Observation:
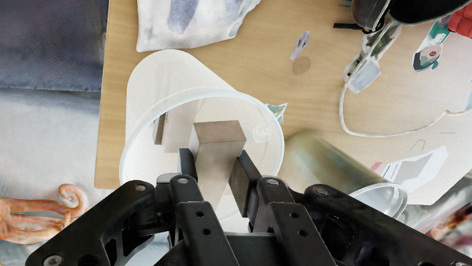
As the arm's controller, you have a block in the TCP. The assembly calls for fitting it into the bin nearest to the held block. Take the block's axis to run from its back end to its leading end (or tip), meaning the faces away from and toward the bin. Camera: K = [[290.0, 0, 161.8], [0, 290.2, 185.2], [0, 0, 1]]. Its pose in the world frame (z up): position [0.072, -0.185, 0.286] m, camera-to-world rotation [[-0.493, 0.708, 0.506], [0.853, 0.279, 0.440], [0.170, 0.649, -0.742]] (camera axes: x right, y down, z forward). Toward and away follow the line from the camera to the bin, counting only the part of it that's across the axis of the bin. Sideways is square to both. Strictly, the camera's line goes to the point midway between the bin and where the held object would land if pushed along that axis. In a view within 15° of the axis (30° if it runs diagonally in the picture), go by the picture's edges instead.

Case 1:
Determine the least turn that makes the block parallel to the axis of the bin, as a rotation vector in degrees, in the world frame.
[7, -12, 0]
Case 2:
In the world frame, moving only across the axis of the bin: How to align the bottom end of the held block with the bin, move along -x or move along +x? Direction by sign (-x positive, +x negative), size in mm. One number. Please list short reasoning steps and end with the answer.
Move right ≈ -1.3 mm, along [-0.81, 0.59, 0.00]
Move to the far side ≈ 16.8 mm, along [0.59, 0.81, 0.00]
x: -1.3 × -0.81 + 16.8 × 0.59 = 11.0 mm
=> -11.0
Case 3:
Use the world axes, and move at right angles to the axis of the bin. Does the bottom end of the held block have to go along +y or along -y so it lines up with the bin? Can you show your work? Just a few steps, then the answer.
Move right ≈ -1.3 mm, along [-0.81, 0.59, 0.00]
Move to the far side ≈ 16.8 mm, along [0.59, 0.81, 0.00]
y: -1.3 × 0.59 + 16.8 × 0.81 = 12.8 mm
=> +y
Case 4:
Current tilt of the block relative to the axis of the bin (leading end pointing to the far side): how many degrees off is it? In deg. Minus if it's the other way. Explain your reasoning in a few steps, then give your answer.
If it were straight, the block would be seen about 41° from end-on
It's seen about 54° from end-on
Its back end leans 54 - 41 = 13° to the far side, so its leading end points to the near side
=> -13
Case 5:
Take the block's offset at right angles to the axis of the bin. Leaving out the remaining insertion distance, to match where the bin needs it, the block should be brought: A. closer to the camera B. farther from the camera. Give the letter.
B
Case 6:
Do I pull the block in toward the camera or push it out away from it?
Push it out away from the camera, 16.8 mm.
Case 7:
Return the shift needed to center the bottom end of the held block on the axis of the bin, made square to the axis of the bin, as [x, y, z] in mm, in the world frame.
[10.9, 12.8, 0.0]
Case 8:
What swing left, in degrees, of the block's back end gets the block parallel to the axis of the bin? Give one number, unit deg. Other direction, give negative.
-6
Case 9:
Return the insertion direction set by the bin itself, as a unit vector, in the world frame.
[0.00, 0.00, -1.00]
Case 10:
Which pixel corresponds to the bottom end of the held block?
(202, 166)
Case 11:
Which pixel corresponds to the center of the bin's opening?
(203, 172)
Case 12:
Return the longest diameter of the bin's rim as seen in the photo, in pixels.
163
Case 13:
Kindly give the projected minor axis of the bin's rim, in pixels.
122
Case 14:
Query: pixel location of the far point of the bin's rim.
(224, 218)
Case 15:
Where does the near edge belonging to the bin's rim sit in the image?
(173, 107)
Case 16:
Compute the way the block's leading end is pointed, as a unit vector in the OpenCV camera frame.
[-0.16, -0.81, 0.56]
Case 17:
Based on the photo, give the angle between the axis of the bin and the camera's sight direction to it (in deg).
42
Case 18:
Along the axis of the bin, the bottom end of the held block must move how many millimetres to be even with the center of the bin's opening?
12.4 mm
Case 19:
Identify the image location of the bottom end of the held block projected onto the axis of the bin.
(208, 184)
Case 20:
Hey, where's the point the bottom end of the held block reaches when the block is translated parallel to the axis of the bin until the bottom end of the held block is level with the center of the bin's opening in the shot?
(197, 154)
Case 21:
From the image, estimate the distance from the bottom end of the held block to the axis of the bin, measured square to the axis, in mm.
16.8
